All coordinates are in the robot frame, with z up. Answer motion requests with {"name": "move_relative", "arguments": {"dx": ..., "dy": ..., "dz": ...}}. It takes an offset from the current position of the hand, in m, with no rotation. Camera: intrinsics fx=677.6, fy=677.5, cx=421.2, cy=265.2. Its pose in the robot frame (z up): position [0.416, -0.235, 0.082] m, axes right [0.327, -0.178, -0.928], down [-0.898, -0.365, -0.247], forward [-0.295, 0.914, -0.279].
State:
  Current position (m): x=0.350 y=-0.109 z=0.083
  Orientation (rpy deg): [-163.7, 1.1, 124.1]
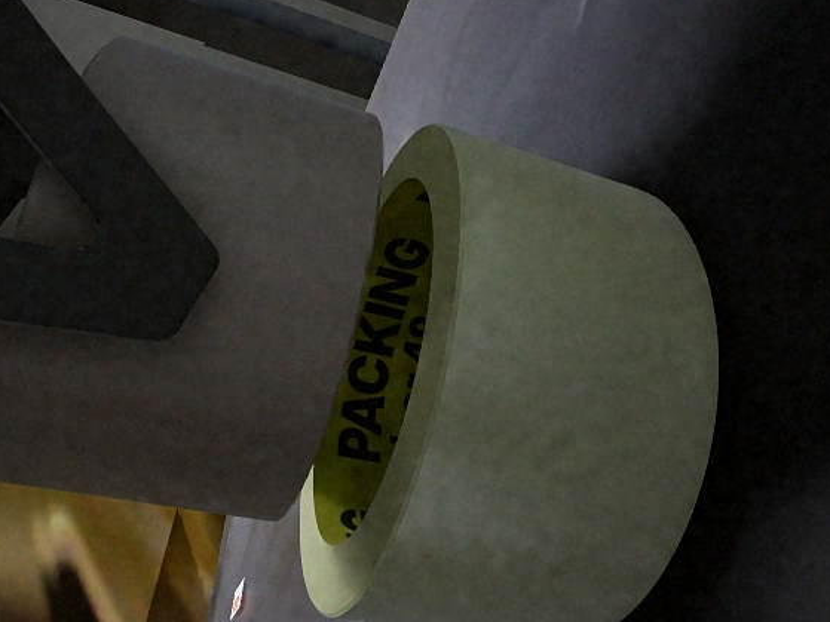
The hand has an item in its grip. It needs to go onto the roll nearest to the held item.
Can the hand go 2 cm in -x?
{"name": "move_relative", "arguments": {"dx": -0.020, "dy": 0.000, "dz": 0.000}}
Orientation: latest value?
[-163.7, 1.1, 124.1]
